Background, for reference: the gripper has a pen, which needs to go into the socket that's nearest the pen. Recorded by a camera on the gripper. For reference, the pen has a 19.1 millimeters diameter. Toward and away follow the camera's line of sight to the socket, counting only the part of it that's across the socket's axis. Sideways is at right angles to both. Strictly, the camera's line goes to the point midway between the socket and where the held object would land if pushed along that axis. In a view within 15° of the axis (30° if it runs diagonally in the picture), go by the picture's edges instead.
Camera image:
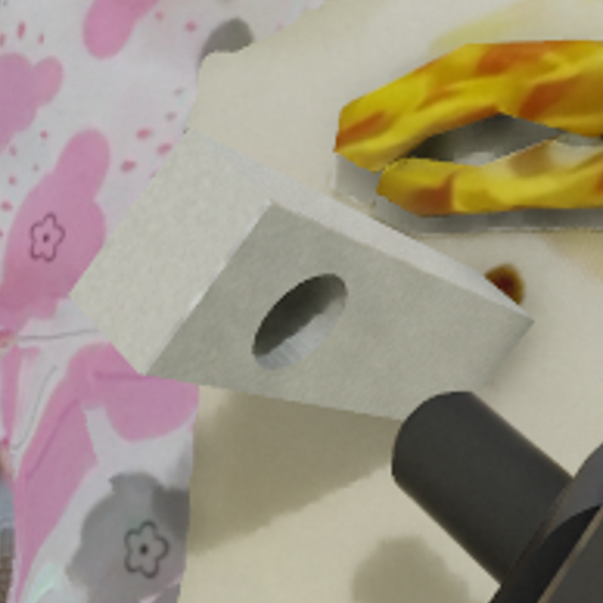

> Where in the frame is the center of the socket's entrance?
(301, 322)
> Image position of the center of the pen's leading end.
(425, 429)
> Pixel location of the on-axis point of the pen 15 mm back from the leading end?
(489, 486)
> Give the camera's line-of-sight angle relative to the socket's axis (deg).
59.3
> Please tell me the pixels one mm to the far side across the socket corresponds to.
2.9
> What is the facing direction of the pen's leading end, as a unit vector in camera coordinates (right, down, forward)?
[-0.67, -0.50, 0.56]
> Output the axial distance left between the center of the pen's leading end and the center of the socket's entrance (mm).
31
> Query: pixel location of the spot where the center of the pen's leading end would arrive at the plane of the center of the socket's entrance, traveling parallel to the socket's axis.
(307, 315)
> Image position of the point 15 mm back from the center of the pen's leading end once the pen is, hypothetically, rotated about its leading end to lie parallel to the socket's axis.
(490, 491)
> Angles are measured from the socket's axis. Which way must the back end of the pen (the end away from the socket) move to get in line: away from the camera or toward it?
Away from the camera
